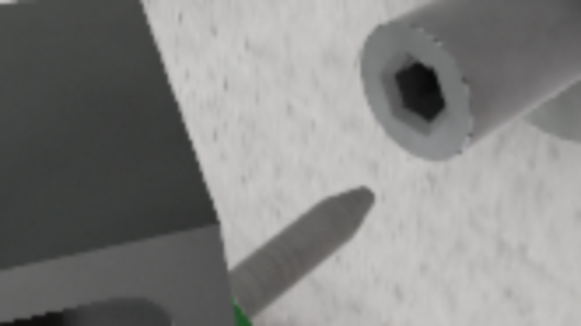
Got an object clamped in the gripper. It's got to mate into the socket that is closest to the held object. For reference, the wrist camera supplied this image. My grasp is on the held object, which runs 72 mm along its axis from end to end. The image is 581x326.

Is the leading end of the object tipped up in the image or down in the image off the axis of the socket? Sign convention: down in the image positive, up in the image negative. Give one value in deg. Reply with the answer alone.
-5

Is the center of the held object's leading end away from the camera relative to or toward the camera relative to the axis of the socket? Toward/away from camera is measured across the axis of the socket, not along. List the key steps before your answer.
Leading end at [368, 194], socket at [413, 93]
Gap along the axis ≈ 10.8 mm
Pushed straight in, it lands at [418, 163]
Its miss has a component of 31.2 px away from the camera
Scale that way ≈ 4.28 px/mm
Offset = 31.2 / 4.28 = 7.3 mm
Final answer: away

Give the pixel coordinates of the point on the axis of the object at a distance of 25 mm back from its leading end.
[248, 288]

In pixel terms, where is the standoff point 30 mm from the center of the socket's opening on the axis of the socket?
[256, 180]

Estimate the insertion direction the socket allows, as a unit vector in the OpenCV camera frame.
[0.71, -0.40, 0.58]

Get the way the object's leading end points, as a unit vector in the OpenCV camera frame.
[0.63, -0.46, 0.62]

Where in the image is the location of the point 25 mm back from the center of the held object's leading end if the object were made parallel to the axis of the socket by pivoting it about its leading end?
[235, 275]

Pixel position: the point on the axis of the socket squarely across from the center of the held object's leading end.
[361, 122]
